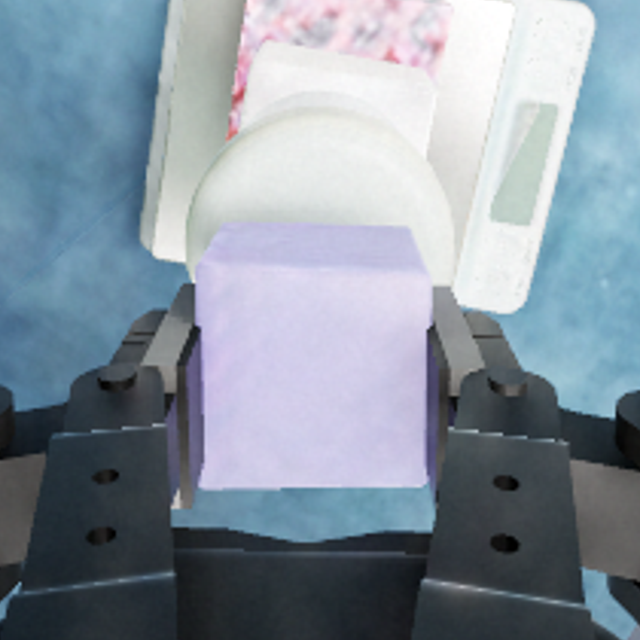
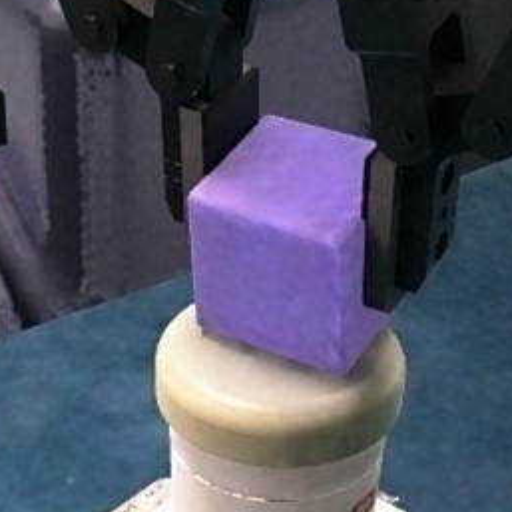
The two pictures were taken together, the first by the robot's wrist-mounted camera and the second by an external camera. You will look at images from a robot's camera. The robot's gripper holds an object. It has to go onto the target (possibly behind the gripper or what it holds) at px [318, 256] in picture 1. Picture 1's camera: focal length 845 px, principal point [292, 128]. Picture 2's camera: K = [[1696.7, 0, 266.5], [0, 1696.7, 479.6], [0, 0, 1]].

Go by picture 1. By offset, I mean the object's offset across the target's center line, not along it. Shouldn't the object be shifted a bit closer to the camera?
Yes
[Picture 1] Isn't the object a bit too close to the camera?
No
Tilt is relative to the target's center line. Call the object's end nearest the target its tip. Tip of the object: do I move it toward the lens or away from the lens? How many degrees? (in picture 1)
Toward the lens, 7°
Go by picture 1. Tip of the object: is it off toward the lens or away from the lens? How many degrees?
Away from the lens, 7°
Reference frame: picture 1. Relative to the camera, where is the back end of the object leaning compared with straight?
Toward the camera
